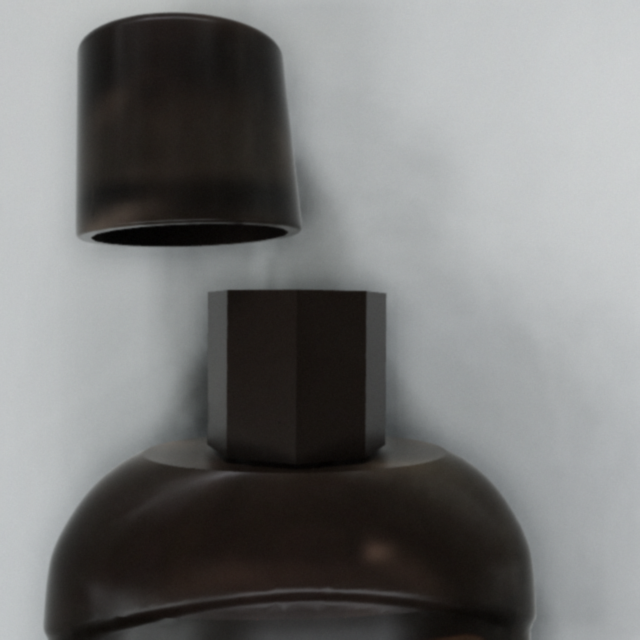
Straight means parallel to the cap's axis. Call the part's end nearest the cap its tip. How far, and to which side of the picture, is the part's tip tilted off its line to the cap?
3° to the right
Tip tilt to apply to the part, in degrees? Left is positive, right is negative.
+3°
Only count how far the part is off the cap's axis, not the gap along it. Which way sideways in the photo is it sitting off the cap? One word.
right
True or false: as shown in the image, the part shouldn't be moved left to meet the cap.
False
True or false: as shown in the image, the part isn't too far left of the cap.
True
